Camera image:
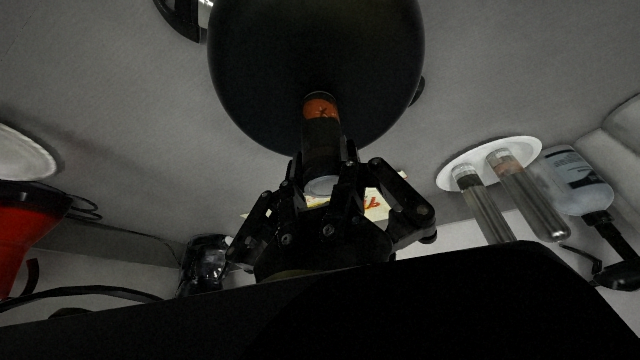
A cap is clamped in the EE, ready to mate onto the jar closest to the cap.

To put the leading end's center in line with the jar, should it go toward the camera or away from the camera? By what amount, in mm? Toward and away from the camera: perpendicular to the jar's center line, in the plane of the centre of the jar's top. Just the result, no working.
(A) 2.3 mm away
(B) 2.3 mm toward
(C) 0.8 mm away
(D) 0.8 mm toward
B

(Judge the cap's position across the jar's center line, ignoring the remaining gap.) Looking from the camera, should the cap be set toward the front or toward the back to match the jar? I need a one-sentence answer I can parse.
It should be set toward the front.

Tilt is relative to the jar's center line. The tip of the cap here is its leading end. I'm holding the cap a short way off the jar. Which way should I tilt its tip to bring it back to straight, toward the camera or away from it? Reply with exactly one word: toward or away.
away

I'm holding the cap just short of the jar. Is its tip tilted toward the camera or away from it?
Toward the camera.

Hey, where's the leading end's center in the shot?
(325, 175)

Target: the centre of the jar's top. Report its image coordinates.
(325, 170)

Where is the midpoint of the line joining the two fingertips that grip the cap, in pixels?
(322, 150)

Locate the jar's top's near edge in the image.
(323, 155)

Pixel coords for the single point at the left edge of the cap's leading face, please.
(303, 178)

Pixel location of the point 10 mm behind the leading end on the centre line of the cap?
(327, 185)

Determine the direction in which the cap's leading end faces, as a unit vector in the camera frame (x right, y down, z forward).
[-0.12, -0.87, 0.48]

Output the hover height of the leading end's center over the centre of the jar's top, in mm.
4.0 mm

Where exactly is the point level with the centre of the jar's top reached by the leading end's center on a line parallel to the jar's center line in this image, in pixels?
(325, 171)
